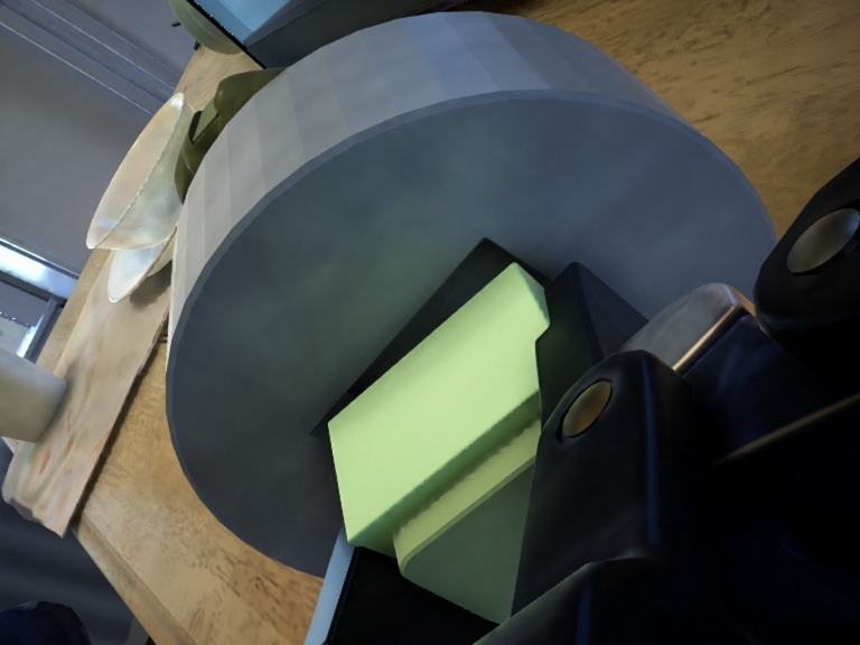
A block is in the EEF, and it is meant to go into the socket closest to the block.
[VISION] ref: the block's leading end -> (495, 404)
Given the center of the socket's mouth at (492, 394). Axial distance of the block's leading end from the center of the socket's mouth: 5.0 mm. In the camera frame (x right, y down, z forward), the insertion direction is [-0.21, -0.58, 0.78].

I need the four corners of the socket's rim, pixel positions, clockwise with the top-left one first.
(484, 235), (667, 357), (498, 515), (307, 434)
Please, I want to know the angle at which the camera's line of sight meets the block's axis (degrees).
45 deg
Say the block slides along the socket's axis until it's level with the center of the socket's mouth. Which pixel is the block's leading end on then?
(485, 379)
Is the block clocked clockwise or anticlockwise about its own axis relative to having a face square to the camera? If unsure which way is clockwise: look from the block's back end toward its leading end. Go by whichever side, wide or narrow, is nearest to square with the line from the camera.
Anticlockwise
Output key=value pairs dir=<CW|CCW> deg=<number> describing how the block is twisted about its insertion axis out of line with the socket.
dir=CW deg=8
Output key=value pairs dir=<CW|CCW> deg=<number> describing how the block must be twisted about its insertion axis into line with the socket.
dir=CCW deg=8
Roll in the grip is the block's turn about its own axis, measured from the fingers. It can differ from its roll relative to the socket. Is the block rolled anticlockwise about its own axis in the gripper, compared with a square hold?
No
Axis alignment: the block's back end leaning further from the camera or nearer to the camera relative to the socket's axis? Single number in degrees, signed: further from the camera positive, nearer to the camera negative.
0
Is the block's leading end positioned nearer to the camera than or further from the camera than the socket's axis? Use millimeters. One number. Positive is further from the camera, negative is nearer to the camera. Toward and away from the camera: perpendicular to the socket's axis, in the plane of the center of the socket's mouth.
-3.2
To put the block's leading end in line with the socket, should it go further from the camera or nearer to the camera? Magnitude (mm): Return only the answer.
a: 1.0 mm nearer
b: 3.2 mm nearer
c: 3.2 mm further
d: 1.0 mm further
c
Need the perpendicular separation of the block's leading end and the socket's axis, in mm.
3.2 mm
